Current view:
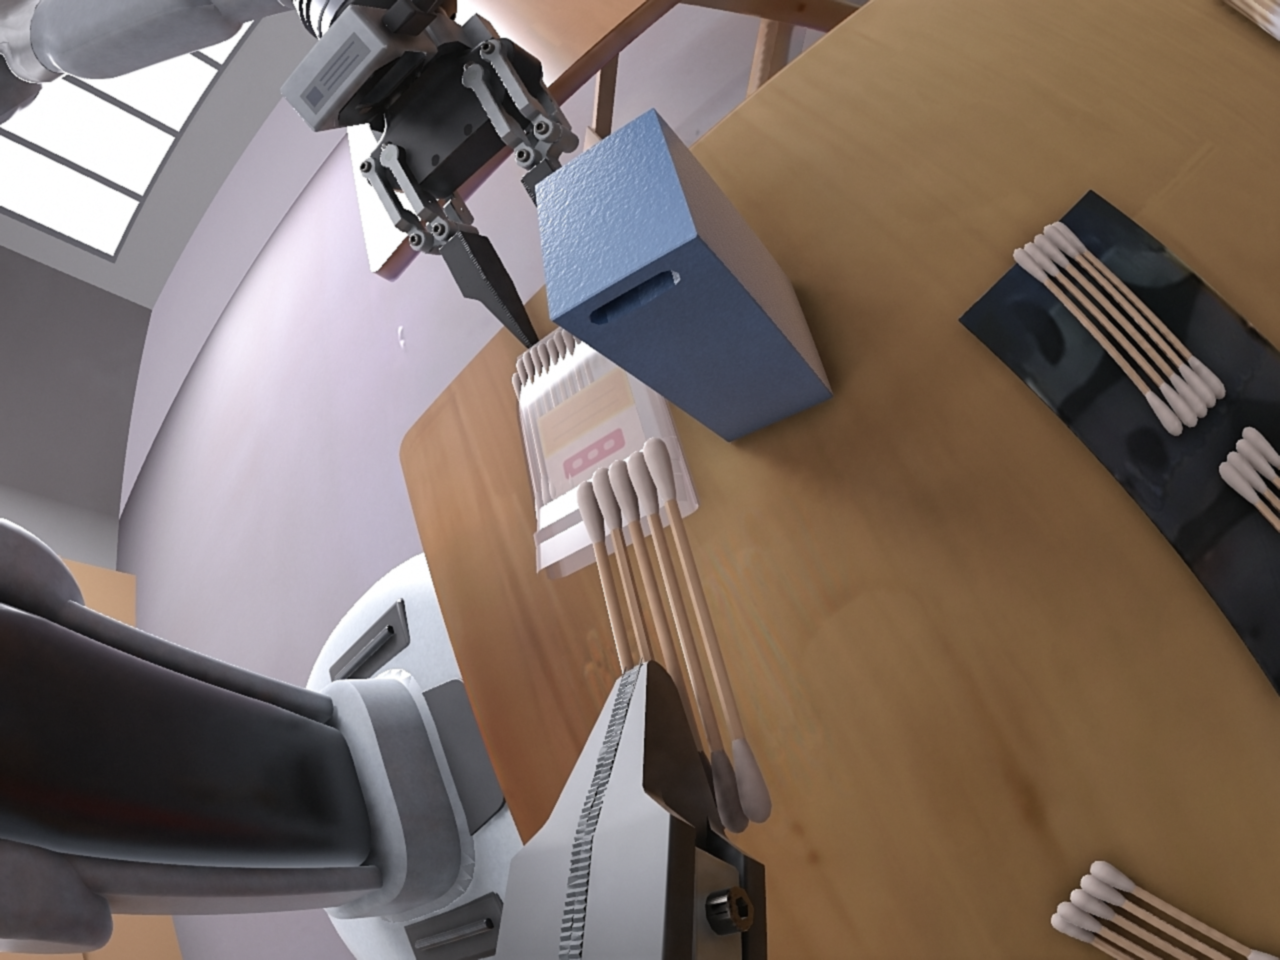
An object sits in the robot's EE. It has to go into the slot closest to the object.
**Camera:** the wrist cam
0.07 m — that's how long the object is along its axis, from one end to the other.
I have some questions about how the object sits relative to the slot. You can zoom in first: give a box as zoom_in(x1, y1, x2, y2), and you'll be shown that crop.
zoom_in(240, 170, 900, 830)
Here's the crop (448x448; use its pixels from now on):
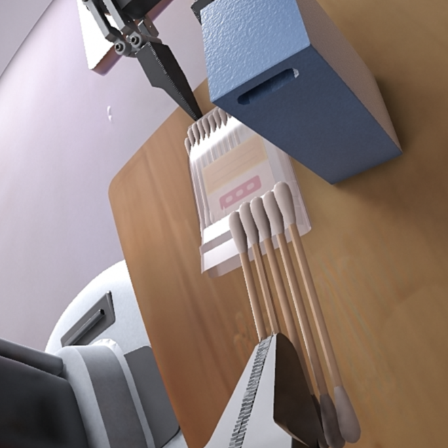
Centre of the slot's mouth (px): (267, 87)
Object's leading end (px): (257, 196)
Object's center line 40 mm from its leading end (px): (293, 333)
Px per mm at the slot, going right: 3.3
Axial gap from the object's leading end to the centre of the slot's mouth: 32.0 mm
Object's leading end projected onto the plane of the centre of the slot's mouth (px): (241, 106)
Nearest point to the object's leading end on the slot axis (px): (287, 178)
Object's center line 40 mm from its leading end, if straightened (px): (282, 338)
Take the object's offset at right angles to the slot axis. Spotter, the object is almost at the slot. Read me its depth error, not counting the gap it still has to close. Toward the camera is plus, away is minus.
-6.8 mm
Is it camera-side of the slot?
No.
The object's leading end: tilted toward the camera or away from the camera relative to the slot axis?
Away
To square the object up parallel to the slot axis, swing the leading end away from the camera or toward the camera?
Toward
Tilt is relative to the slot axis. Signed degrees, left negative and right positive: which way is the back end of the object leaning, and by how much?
+4.1°
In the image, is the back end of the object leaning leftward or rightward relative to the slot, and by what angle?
Rightward, 4.1°
